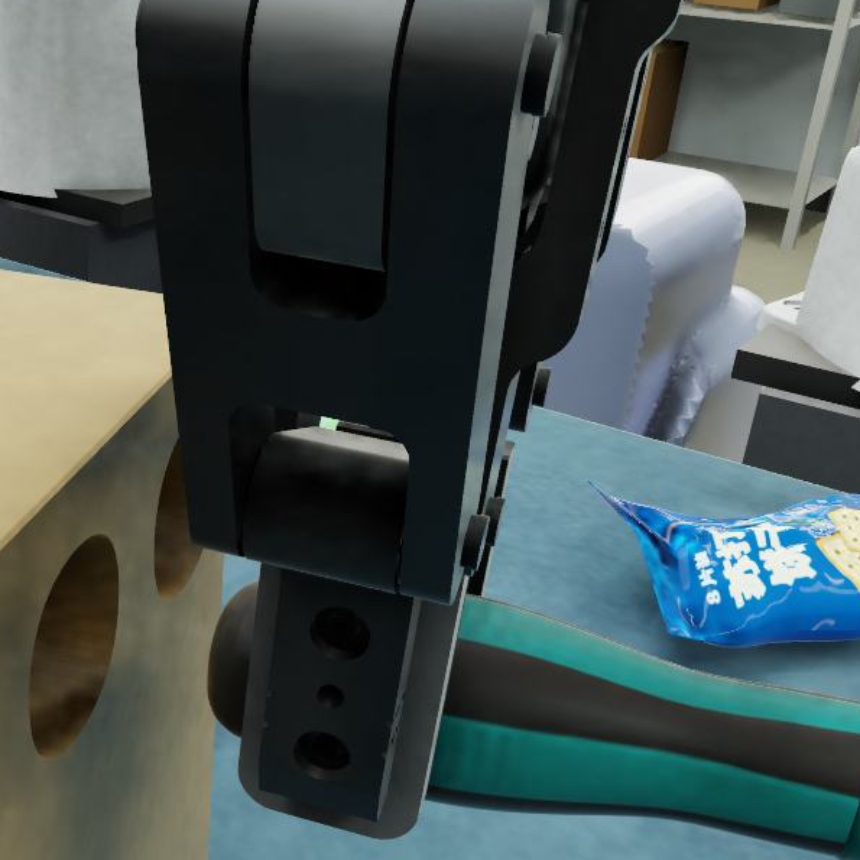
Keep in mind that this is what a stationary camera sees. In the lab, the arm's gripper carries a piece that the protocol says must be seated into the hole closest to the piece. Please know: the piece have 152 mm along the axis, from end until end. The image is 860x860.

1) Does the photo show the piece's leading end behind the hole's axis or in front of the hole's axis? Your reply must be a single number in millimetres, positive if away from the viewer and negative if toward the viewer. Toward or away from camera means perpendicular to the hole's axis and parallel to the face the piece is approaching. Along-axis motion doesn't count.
4.2
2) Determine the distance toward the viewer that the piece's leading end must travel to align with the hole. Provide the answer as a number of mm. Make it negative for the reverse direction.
4.2
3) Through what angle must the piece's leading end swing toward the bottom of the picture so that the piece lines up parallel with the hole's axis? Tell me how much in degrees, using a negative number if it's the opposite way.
-1
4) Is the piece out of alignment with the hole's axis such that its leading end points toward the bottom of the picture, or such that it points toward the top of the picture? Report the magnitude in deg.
down, 1 degree
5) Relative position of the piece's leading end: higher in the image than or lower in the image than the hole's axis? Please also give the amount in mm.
higher, 3.7 mm
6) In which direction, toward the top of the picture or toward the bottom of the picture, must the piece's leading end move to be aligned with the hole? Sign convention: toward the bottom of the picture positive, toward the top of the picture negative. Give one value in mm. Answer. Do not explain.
3.7
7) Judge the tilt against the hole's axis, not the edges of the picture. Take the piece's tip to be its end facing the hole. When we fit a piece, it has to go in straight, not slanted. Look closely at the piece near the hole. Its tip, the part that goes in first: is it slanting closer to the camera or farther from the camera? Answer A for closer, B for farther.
A
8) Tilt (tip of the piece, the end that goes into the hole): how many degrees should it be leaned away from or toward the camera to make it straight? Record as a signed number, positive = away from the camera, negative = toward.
2°
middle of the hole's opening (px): (76, 646)
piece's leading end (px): (219, 649)
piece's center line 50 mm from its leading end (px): (611, 730)
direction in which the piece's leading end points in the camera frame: [-0.95, -0.18, 0.26]
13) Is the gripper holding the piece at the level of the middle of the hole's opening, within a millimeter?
no
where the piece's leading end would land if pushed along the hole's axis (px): (93, 621)
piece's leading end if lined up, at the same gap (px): (205, 675)
